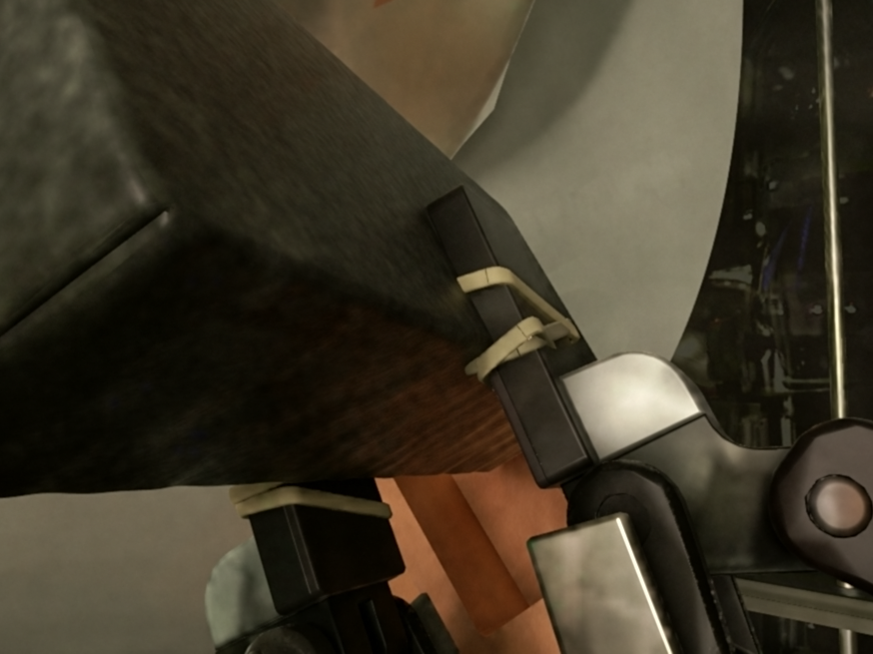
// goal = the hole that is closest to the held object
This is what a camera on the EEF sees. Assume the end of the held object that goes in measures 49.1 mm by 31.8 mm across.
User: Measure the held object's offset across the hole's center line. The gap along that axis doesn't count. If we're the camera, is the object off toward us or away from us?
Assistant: toward us

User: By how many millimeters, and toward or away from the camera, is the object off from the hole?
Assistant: 1.2 mm toward the camera.

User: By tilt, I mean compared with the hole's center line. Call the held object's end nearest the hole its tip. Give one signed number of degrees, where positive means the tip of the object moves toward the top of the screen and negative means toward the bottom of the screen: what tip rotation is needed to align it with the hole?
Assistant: -3

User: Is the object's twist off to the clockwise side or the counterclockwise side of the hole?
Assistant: clockwise

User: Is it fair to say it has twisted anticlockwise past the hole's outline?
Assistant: No

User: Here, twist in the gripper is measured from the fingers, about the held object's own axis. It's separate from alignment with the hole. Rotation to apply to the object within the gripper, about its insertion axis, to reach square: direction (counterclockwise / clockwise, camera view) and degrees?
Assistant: clockwise, 4°

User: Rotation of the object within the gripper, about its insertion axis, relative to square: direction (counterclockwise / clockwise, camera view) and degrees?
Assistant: counterclockwise, 4°

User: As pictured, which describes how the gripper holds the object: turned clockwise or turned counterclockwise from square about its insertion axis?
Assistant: It's held turned counterclockwise from square.

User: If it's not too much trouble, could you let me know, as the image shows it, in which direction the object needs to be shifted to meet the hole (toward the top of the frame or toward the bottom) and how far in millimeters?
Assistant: Toward the bottom of the frame, 35.0 mm

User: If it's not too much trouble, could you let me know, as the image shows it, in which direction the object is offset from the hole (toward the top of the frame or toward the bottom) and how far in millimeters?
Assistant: Toward the top of the frame, 35.0 mm
